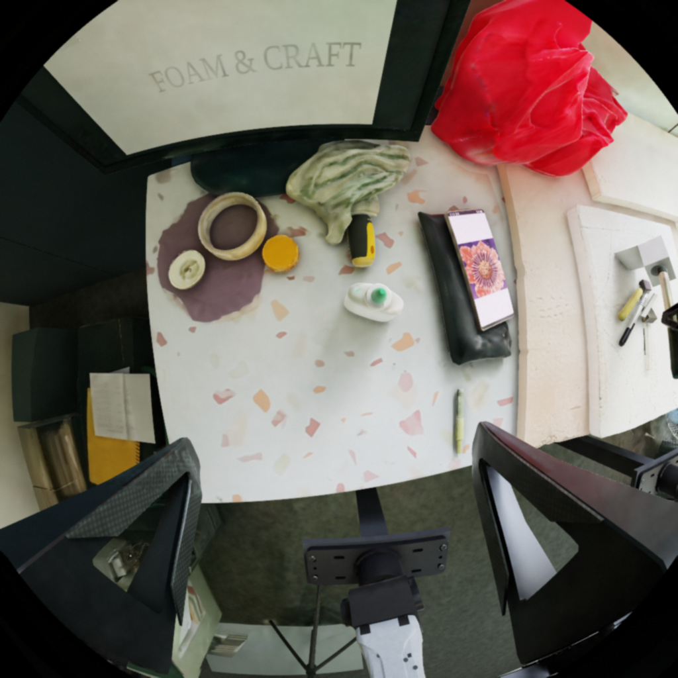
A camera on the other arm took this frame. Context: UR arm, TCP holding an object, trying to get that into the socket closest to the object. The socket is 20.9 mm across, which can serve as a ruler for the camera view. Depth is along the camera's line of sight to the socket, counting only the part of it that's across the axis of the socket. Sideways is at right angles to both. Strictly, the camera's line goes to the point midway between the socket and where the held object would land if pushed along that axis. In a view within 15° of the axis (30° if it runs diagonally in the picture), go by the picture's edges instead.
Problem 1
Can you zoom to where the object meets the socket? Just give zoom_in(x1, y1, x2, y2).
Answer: zoom_in(578, 220, 678, 320)
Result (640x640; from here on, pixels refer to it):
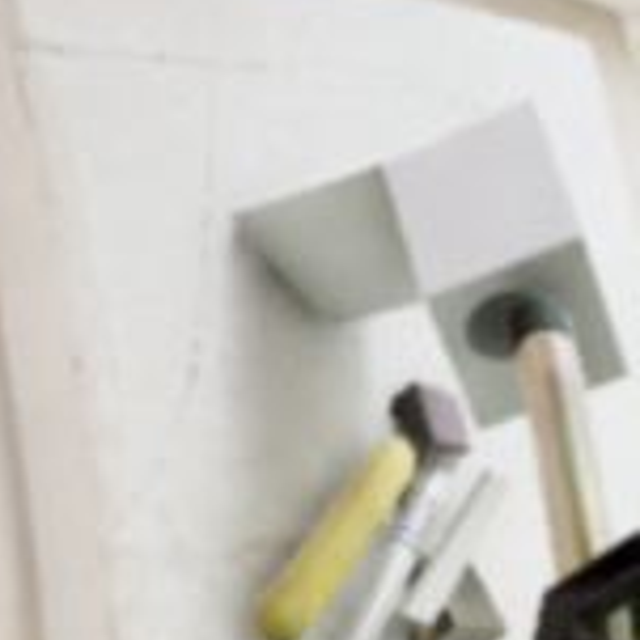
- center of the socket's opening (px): [506, 326]
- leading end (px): [535, 313]
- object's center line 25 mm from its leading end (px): [557, 407]
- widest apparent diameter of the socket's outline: 85 px
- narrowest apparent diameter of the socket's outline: 65 px
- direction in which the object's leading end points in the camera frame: [0.38, -0.86, 0.35]
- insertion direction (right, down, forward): [0.35, -0.84, 0.41]
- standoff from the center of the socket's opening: 4.2 mm
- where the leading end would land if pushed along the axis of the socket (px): [531, 298]
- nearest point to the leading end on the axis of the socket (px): [510, 340]

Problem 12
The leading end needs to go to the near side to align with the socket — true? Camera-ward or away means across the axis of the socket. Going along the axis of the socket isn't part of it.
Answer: no

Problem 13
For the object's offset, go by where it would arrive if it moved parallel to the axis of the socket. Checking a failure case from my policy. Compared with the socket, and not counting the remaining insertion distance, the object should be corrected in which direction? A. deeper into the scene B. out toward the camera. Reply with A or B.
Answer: A

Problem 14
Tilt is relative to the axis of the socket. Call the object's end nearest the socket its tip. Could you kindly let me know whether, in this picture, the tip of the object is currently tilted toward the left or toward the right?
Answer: The tip is tilted toward the right.
